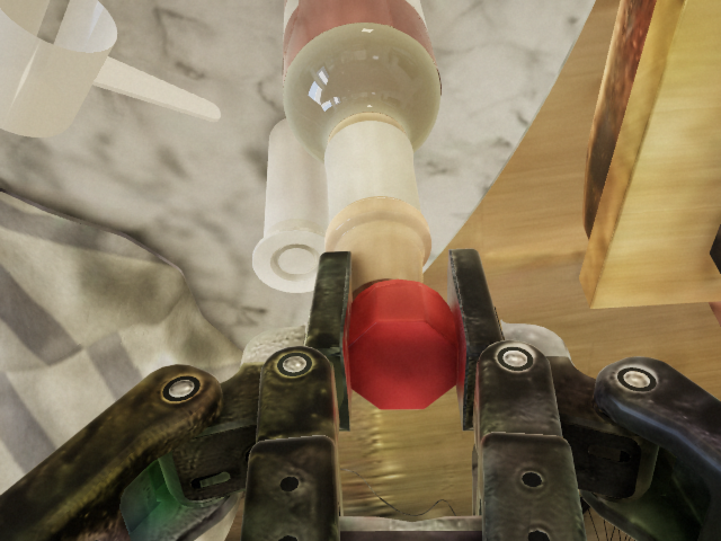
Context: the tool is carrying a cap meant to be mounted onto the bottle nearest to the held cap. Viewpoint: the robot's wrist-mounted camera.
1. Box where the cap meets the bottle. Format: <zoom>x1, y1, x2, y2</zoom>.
<zoom>290, 260, 500, 470</zoom>
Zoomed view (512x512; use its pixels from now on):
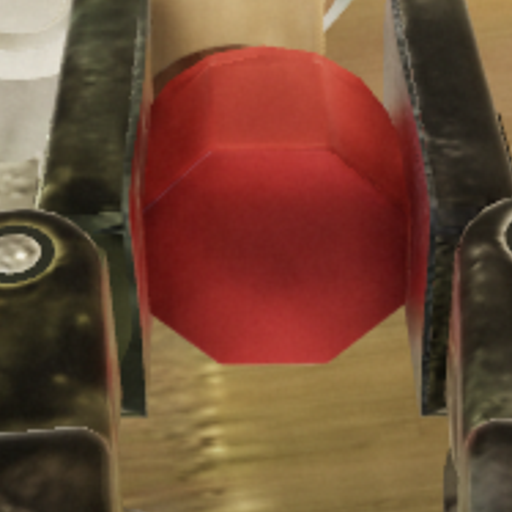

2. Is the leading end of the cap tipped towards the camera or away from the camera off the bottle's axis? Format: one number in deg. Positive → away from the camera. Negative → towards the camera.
15

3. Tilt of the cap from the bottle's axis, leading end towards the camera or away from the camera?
Away

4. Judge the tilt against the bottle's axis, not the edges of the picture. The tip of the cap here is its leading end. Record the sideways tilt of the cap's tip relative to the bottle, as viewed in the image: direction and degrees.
Right, 3°

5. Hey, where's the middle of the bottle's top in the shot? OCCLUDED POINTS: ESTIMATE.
(231, 110)

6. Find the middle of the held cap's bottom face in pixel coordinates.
(266, 157)

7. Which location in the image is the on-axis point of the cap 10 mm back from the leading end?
(269, 225)

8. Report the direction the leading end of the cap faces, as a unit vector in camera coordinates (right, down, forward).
[0.01, -0.51, 0.86]

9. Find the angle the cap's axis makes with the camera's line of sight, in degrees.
35

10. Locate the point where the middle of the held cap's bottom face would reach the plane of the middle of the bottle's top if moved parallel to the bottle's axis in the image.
(259, 106)

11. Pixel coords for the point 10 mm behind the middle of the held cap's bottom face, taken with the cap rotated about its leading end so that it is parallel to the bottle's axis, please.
(277, 246)
